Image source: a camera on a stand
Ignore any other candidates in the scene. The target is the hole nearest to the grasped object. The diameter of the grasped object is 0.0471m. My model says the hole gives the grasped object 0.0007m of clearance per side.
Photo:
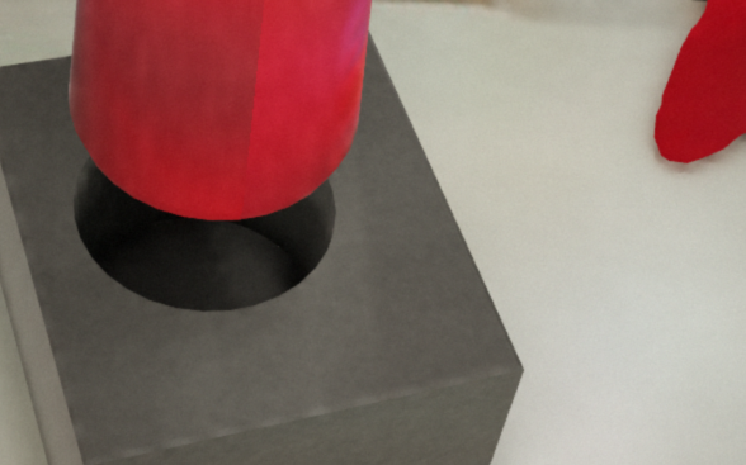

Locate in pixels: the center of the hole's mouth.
(205, 204)

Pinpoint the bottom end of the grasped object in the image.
(213, 116)

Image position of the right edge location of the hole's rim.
(336, 215)

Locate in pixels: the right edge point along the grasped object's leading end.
(350, 129)

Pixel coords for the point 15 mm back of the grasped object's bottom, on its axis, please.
(220, 52)

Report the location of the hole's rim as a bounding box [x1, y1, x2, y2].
[74, 107, 334, 310]

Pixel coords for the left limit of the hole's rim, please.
(74, 193)

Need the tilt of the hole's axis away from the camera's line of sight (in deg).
39

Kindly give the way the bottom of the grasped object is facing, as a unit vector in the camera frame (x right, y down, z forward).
[-0.12, 0.61, 0.78]

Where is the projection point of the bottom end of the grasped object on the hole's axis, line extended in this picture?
(217, 63)

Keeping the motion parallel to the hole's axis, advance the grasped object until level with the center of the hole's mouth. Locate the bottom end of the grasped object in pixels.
(201, 255)

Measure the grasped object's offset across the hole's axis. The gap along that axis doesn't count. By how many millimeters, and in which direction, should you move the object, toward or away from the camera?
12.0 mm away from the camera

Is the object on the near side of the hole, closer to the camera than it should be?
Yes

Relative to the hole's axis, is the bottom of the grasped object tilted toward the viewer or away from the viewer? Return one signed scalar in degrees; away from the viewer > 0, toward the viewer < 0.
-1
